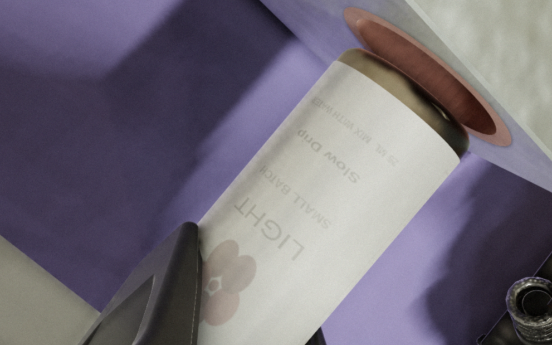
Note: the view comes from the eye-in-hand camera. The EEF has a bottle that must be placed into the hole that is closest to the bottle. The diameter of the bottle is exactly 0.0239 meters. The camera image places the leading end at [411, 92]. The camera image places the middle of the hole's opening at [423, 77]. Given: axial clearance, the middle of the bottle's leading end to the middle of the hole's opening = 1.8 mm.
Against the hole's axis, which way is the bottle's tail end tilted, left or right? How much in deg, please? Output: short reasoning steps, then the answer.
Leading end at [411, 92]
30 mm back along its center line: [282, 244]
If it were straight, that would be at [280, 242]
The difference has a component of 3.4 px right
At about 6.69 px/mm, that's 3.4 / 6.69 = 0.5 mm
Its tail end leans asin(0.5 / 30) = 1° that way, so its leading end points left
=> 1° right
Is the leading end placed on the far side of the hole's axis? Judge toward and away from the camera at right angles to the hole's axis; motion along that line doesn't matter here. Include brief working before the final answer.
Leading end at [411, 92], hole at [423, 77]
Gap along the axis ≈ 1.8 mm
Pushed straight in, it lands at [419, 83]
Its miss has a component of 7.3 px away from the camera
Scale that way ≈ 1.38 px/mm
Offset = 7.3 / 1.38 = 5.3 mm
=> yes
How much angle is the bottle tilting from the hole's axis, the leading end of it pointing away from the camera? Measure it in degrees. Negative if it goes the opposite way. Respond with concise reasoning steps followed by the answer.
Leading end at [411, 92]
30 mm back along its center line: [282, 244]
If it were straight, that would be at [280, 242]
The difference has a component of 0.2 px away from the camera
At about 0.48 px/mm, that's 0.2 / 0.48 = 0.4 mm
Its tail end leans asin(0.4 / 30) = 1° that way, so its leading end points towards the camera
=> -1
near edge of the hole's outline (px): [437, 62]
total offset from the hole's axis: 5.3 mm
